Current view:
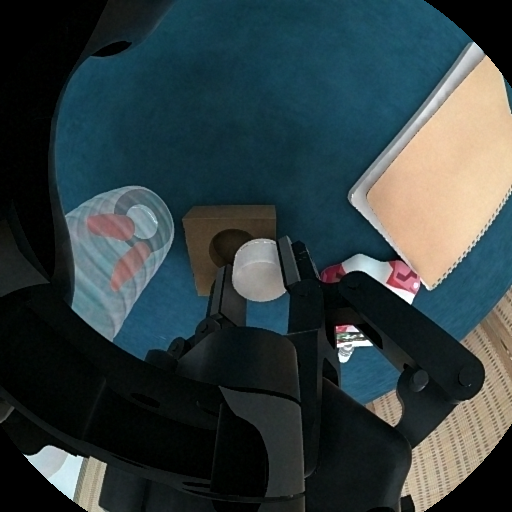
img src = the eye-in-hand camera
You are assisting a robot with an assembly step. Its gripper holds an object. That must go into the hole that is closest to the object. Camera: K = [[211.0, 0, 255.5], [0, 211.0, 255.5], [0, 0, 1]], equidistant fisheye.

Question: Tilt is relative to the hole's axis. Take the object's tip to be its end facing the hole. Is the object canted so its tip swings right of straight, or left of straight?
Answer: Left
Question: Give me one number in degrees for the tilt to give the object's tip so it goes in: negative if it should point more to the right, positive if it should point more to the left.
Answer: -4°
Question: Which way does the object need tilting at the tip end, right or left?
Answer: Right
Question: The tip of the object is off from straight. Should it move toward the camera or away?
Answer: away
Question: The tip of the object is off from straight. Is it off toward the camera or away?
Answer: toward
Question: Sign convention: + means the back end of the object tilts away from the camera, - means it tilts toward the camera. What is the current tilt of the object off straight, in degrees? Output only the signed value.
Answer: +5
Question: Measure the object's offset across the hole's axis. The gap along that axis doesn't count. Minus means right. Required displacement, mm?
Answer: 17.2 mm
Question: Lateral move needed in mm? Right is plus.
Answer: -17.2 mm
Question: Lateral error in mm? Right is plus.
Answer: 17.2 mm
